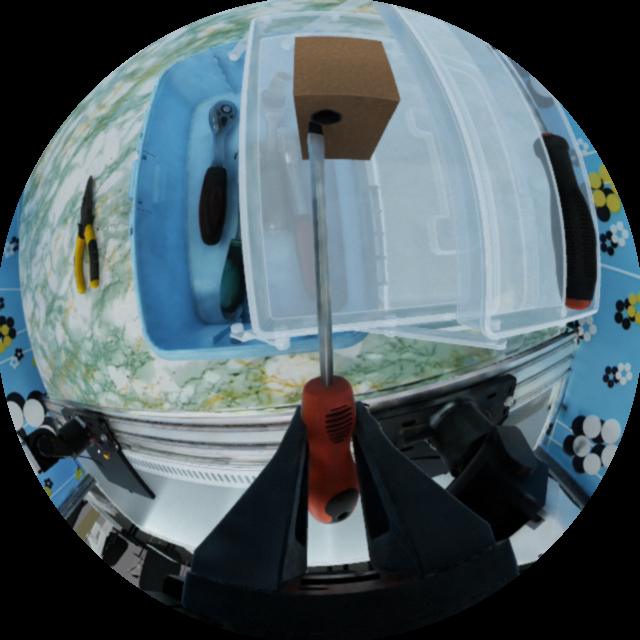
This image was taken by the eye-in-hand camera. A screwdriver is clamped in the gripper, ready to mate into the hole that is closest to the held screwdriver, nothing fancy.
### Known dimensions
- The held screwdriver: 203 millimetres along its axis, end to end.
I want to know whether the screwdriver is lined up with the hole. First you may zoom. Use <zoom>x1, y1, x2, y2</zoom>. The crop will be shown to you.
<zoom>250, 80, 350, 180</zoom>
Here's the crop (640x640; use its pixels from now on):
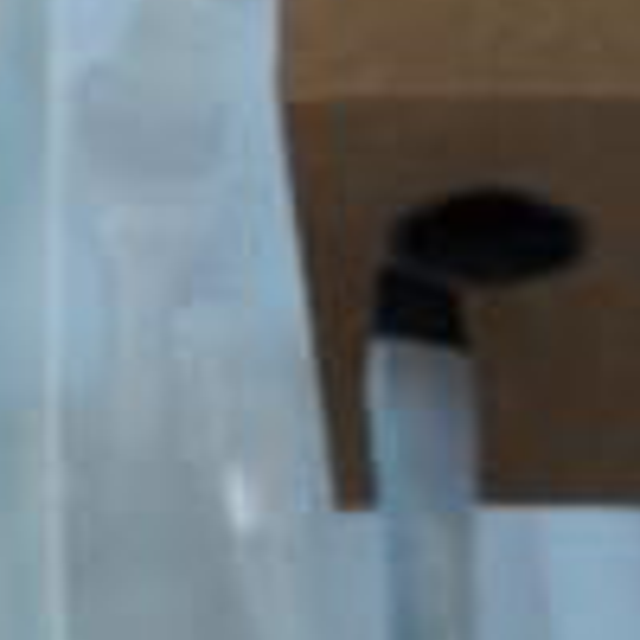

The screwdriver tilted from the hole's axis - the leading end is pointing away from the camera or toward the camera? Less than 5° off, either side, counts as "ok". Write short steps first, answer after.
If it were straight, the screwdriver would be seen about 52° from end-on
It's seen about 53° from end-on
Its tail end leans 53 - 52 = 1° away from the camera, so its leading end points toward the camera
Final answer: ok

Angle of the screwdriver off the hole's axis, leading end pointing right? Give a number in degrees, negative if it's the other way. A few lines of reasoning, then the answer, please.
Leading end at [415, 277]
20 mm back along its center line: [429, 547]
If it were straight, that would be at [426, 545]
The difference has a component of 3.0 px right
At about 18.31 px/mm, that's 3.0 / 18.31 = 0.2 mm
Its tail end leans asin(0.2 / 20) = 1° that way, so its leading end points left
Final answer: -1

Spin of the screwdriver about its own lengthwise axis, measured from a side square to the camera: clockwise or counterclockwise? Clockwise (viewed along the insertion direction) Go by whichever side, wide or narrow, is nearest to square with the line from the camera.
clockwise
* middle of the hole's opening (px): [490, 242]
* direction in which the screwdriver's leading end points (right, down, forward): [-0.04, -0.97, -0.23]
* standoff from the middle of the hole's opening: 2.7 mm
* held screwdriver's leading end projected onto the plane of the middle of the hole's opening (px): [414, 246]
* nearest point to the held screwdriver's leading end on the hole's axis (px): [492, 273]
